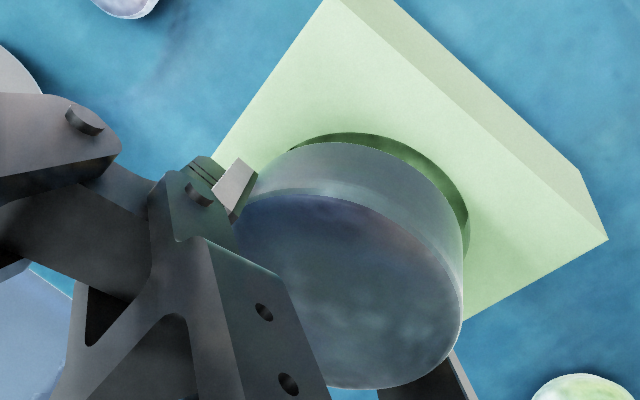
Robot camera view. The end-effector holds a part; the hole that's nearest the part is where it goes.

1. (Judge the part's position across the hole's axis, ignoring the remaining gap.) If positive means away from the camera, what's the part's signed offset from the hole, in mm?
-8 mm
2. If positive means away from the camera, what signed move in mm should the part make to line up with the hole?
+8 mm
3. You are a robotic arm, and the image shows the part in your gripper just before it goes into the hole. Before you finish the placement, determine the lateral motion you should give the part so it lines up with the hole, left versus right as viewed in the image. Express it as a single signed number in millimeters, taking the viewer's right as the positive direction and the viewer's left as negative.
+2 mm
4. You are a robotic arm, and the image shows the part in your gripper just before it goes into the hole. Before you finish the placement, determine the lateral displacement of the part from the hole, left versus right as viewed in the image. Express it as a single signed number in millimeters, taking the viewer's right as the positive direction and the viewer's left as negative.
-2 mm
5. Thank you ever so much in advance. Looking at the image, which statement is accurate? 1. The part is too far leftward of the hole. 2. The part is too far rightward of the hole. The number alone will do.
1
